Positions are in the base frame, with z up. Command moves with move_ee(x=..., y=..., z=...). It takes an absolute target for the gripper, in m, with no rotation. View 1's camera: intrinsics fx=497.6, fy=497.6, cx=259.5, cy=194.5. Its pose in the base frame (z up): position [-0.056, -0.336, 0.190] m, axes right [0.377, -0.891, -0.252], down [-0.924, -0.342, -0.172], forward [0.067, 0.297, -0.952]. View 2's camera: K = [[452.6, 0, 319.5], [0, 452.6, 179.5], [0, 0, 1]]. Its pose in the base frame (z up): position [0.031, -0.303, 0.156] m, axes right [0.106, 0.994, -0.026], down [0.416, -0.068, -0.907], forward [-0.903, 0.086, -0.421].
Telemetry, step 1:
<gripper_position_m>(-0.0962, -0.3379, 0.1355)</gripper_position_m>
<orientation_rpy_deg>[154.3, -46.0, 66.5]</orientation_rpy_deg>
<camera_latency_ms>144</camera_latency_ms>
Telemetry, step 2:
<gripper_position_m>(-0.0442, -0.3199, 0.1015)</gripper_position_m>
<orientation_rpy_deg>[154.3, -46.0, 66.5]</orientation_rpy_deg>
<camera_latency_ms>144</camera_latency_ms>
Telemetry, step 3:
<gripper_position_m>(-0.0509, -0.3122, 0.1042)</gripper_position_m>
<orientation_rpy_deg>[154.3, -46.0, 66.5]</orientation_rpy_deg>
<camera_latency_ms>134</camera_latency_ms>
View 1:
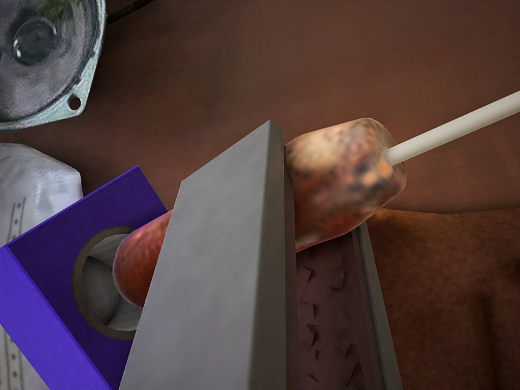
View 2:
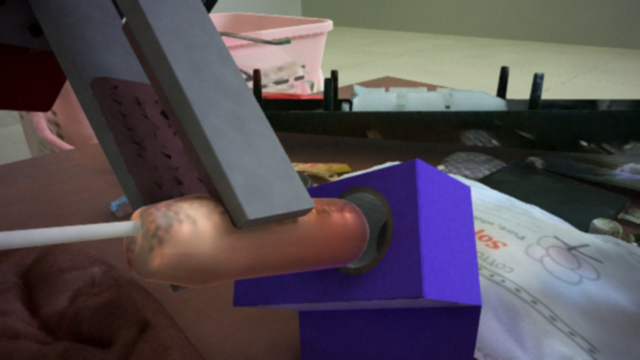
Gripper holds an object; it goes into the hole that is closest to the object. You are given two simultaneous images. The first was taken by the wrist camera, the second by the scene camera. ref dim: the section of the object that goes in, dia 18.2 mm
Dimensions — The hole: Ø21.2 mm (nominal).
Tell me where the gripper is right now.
(-0.0509, -0.3122, 0.1042)
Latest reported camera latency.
134 ms
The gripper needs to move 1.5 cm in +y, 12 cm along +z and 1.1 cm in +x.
move_ee(x=-0.0399, y=-0.2972, z=0.2242)
